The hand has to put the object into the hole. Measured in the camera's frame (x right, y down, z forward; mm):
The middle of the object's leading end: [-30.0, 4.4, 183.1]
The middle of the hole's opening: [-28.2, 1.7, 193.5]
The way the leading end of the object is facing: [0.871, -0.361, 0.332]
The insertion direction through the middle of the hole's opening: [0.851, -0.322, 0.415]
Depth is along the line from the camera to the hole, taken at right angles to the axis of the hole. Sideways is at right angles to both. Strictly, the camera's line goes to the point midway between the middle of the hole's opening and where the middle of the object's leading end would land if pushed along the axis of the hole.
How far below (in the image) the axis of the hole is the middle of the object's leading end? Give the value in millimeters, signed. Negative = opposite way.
2
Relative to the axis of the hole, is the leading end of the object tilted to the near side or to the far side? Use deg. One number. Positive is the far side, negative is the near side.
-5
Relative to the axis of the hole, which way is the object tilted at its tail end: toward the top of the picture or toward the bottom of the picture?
Down
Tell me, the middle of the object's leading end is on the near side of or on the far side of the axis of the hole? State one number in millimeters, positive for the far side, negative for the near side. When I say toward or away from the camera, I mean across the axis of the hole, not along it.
-8
